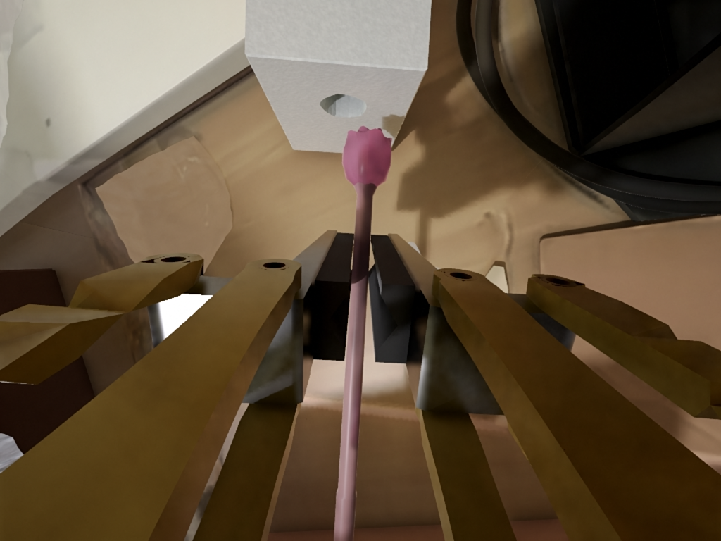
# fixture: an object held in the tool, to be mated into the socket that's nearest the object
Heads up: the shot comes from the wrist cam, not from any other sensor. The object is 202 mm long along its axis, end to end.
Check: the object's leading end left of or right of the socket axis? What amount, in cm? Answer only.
Right, 1.14 cm

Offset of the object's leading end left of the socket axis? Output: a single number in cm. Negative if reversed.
-1.14
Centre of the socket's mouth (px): [343, 106]
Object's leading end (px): [368, 132]
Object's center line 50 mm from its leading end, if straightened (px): [363, 252]

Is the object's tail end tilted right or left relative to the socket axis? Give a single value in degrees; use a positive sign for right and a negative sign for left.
-1
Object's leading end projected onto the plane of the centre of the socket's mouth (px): [370, 94]

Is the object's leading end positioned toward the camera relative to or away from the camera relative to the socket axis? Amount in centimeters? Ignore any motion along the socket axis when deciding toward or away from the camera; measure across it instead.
Toward, 1.16 cm
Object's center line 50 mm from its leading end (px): [361, 252]
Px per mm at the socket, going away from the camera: 1.1
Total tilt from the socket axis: 1°
